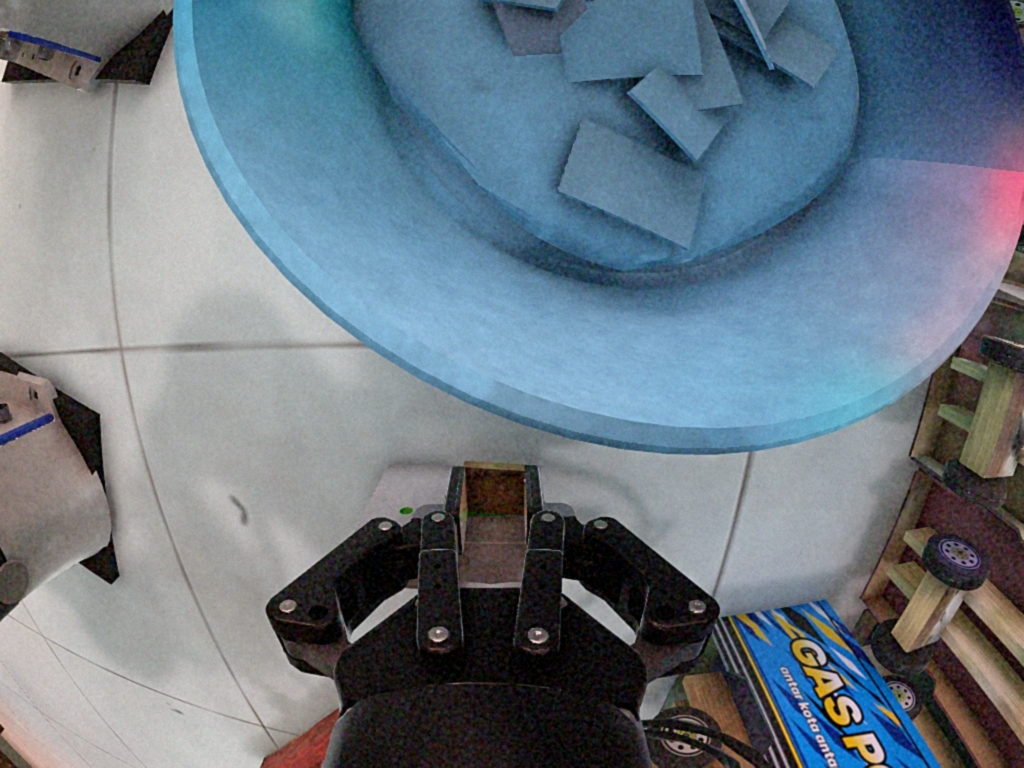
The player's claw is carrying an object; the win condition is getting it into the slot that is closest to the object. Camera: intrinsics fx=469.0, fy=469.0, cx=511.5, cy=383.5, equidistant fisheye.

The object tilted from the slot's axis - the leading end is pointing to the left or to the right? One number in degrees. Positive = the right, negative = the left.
-1
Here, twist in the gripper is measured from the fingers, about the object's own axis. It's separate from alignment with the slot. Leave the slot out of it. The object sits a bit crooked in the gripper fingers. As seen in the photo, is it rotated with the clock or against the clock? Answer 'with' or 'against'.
with
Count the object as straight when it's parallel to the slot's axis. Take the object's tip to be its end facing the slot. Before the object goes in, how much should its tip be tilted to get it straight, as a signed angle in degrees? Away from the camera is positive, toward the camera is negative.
-4°
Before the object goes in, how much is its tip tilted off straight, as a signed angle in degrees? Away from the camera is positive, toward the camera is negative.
+4°
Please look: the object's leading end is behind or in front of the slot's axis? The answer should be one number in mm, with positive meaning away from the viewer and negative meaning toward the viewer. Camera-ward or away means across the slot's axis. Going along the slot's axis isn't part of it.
0
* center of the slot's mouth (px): (497, 512)
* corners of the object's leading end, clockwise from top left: (467, 504), (527, 508), (526, 515), (465, 511)
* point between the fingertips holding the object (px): (495, 483)
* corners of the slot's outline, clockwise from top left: (466, 508), (528, 508), (528, 515), (465, 515)
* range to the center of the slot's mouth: 21.8 cm
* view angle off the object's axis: 54 deg
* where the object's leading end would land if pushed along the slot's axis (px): (496, 512)
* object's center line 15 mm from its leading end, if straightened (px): (495, 482)
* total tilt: 4 deg
